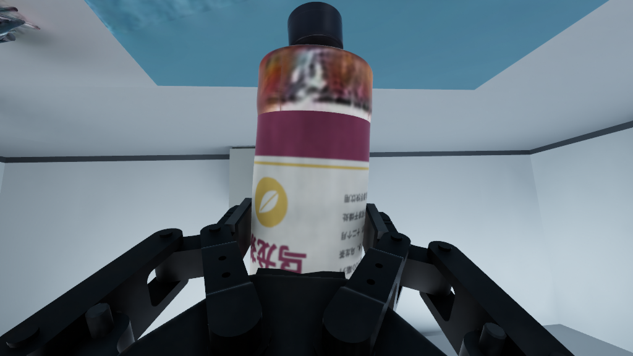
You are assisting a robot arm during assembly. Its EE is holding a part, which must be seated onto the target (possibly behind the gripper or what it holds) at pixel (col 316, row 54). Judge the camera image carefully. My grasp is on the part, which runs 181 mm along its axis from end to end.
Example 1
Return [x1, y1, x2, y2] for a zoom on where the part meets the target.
[110, 0, 420, 310]
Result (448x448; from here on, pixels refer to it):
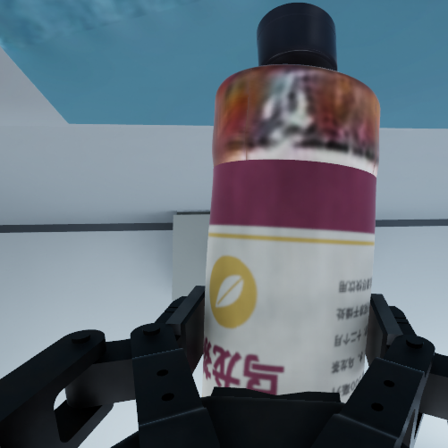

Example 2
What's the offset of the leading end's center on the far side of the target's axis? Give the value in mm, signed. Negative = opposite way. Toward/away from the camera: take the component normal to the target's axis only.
3

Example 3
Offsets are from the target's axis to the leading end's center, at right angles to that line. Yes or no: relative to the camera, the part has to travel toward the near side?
Yes

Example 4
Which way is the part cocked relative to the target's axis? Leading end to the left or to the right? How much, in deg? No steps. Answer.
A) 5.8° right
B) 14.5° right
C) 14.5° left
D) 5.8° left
A

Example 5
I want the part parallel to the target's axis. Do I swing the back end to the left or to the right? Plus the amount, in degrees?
Right, 5.8°

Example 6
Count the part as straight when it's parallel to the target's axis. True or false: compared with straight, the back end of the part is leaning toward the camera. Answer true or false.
false
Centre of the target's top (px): (298, 78)
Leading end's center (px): (298, 96)
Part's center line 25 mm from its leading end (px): (294, 161)
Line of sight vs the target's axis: 54.5°
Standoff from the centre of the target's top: 6 mm
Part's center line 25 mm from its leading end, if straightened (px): (300, 157)
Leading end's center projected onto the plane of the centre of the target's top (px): (297, 83)
